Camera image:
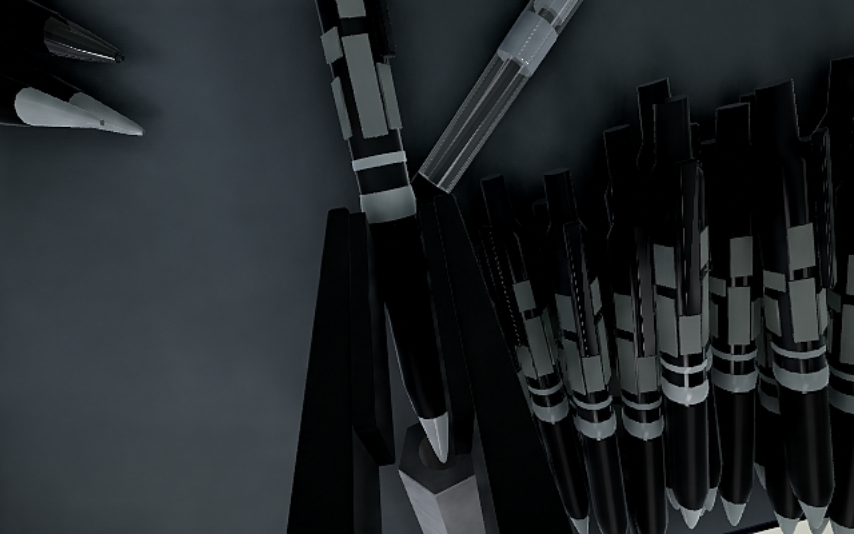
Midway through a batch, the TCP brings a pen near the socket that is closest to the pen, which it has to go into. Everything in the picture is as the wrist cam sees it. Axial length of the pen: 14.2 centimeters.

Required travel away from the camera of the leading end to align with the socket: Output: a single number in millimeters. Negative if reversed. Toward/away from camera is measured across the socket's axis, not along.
5

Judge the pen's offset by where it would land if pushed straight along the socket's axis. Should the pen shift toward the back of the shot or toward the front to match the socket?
Toward the back

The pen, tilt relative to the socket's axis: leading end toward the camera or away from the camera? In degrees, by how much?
toward, 20°

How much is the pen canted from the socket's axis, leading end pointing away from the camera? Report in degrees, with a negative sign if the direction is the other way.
-20

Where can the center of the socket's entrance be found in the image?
[440, 448]

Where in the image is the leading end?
[443, 460]

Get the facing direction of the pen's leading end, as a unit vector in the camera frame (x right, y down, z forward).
[0.19, 0.95, 0.23]

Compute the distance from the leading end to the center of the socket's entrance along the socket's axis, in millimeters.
2 mm

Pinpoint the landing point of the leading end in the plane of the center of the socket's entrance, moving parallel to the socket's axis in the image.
[444, 464]
